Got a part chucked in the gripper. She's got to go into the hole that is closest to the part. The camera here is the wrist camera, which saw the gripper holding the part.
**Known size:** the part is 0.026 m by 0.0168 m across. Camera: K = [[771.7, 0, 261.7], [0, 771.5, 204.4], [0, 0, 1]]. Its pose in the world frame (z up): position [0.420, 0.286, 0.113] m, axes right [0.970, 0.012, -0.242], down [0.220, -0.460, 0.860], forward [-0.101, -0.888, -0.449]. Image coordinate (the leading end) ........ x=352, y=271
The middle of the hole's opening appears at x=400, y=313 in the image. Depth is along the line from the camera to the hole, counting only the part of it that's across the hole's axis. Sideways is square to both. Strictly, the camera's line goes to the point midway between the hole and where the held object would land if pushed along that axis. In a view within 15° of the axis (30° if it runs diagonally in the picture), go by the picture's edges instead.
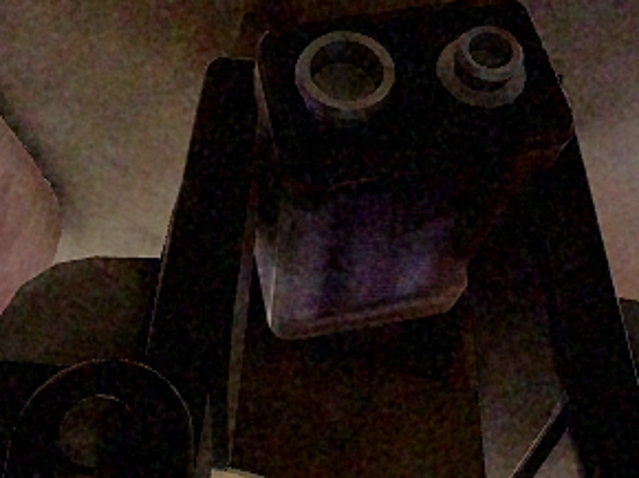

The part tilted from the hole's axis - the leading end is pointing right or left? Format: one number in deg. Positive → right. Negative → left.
0
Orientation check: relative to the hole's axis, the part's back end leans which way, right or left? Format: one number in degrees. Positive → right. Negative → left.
0
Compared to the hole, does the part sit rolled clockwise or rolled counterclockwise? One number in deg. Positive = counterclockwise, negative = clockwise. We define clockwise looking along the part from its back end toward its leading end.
+25
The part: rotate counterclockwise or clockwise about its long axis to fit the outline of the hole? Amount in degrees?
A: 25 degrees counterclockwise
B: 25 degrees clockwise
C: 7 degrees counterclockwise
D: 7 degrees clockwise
B
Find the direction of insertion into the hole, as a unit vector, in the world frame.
[0.00, -1.00, 0.00]
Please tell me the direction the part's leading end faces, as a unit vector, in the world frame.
[0.00, -1.00, -0.01]
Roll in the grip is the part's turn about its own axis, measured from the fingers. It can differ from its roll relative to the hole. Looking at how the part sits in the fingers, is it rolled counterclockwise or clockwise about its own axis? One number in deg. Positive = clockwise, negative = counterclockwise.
-16
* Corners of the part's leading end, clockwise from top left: x=249, y=232, x=425, y=203, x=459, y=311, x=272, y=345
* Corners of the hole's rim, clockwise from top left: x=324, y=241, x=496, y=280, x=483, y=392, x=299, y=348
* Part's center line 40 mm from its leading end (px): x=403, y=111
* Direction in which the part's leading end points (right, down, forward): [-0.01, 0.45, 0.89]
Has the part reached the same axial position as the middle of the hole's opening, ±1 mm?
No
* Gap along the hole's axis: 11.6 mm
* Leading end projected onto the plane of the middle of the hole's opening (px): x=343, y=300
